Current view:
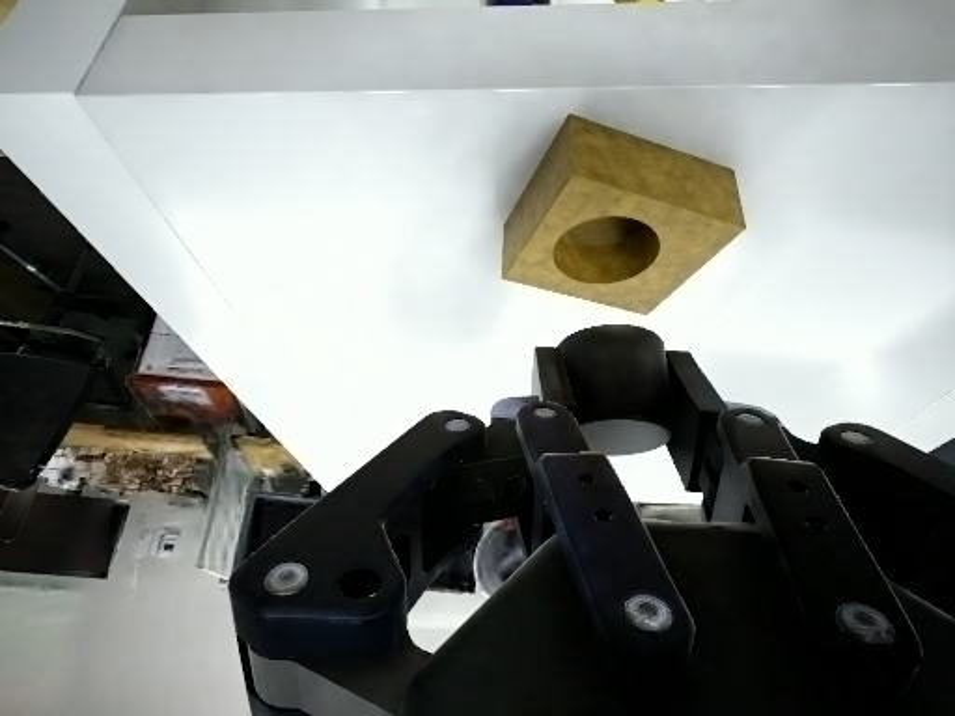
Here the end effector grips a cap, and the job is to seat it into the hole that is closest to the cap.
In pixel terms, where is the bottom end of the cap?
(608, 350)
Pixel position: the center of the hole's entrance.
(605, 252)
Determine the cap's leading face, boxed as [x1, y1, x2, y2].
[554, 322, 664, 374]
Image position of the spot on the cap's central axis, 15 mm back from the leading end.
(611, 399)
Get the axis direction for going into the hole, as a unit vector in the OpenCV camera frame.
[0.05, -0.88, 0.48]
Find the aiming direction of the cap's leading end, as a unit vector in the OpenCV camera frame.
[0.05, -0.89, 0.46]
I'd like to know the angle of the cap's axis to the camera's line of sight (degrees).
62°
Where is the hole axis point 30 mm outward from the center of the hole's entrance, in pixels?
(610, 339)
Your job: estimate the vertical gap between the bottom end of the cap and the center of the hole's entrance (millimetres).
31 mm
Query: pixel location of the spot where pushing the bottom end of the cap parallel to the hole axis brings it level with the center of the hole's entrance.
(603, 262)
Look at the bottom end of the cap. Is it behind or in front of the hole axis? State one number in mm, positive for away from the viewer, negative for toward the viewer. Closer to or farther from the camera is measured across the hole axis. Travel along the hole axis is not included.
+5
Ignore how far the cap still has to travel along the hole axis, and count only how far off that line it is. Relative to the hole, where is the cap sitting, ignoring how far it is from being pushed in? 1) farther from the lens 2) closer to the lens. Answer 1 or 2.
1
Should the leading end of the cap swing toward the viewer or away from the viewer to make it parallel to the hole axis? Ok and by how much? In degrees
Away, 1°
